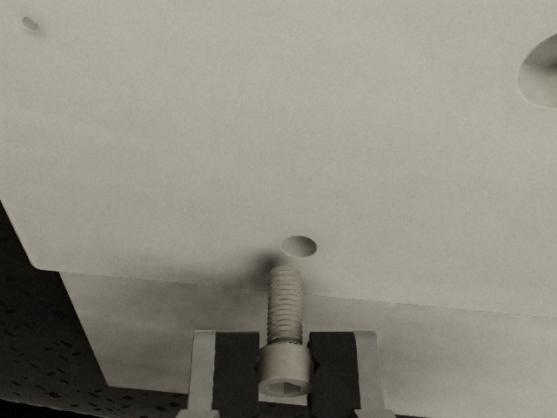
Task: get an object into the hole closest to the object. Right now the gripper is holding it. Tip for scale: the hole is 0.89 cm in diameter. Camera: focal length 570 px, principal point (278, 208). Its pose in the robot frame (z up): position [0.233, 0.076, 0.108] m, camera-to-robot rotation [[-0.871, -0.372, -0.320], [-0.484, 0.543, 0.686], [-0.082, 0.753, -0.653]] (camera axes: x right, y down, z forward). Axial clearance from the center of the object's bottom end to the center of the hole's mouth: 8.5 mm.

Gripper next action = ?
Swing the object's back end 4° to the left and 5° toward the viewer, pivoting on its leading end. Shift the object 3 mm to the right. Then push it straight in.
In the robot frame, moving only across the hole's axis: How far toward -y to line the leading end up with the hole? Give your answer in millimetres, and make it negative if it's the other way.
2
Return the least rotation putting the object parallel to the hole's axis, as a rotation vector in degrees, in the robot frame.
[2, 6, 0]
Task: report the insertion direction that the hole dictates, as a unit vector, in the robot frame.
[0.00, 0.00, -1.00]
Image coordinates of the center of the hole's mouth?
(298, 247)
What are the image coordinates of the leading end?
(285, 274)
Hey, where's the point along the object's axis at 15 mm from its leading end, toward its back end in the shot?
(284, 331)
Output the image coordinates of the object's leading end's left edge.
(268, 274)
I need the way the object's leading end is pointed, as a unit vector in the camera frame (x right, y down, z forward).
[0.01, -0.81, 0.59]
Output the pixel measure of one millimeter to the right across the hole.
3.9
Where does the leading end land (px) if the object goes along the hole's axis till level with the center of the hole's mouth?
(287, 247)
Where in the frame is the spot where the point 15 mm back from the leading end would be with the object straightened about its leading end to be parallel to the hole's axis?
(280, 328)
